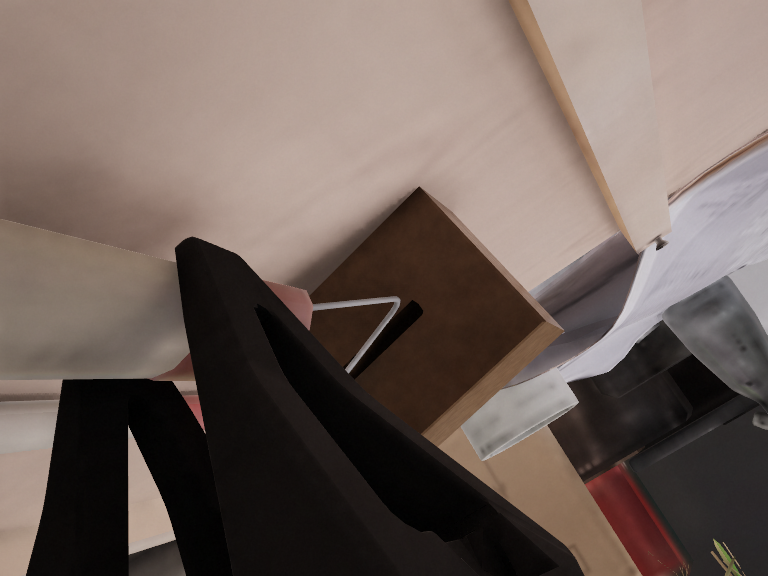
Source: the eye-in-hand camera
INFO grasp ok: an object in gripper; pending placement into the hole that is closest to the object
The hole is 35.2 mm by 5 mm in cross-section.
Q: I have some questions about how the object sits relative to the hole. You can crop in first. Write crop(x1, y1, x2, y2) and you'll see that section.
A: crop(290, 240, 470, 420)
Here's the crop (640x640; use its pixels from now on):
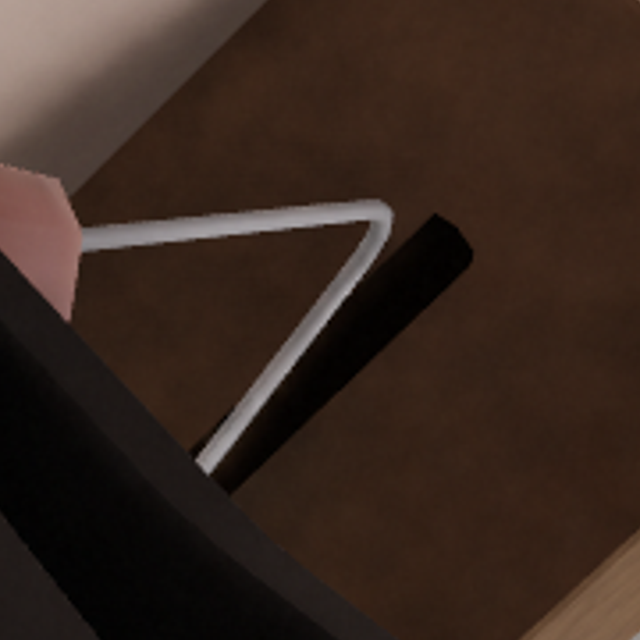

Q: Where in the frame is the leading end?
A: (279, 372)

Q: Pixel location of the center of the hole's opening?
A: (297, 388)

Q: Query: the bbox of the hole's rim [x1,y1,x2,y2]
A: [119, 207, 481, 565]

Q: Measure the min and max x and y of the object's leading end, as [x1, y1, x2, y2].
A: [165, 223, 396, 519]

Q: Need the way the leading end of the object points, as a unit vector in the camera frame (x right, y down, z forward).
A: [0.36, 0.11, 0.93]

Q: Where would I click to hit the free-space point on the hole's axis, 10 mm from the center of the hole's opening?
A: (249, 381)

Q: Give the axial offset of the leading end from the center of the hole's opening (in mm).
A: 2.5 mm

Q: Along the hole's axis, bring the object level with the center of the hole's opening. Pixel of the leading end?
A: (291, 374)

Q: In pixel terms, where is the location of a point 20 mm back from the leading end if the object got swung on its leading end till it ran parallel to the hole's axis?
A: (175, 357)

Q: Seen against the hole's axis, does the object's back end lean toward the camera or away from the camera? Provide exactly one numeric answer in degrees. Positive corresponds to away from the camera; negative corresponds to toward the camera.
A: 0.8

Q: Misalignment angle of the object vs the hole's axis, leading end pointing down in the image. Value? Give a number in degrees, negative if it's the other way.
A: -0.8

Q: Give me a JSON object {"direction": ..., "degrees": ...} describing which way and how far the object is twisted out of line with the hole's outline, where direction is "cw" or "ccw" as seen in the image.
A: {"direction": "ccw", "degrees": 8.4}

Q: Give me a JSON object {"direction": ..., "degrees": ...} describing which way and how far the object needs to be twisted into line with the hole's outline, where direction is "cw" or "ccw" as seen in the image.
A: {"direction": "cw", "degrees": 8.4}

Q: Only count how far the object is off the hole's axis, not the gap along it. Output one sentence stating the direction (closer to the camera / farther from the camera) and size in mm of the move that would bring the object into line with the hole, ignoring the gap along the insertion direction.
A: Move it 0.7 mm closer to the camera.

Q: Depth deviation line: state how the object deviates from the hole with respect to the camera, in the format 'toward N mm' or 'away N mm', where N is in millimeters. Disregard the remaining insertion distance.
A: away 0.7 mm
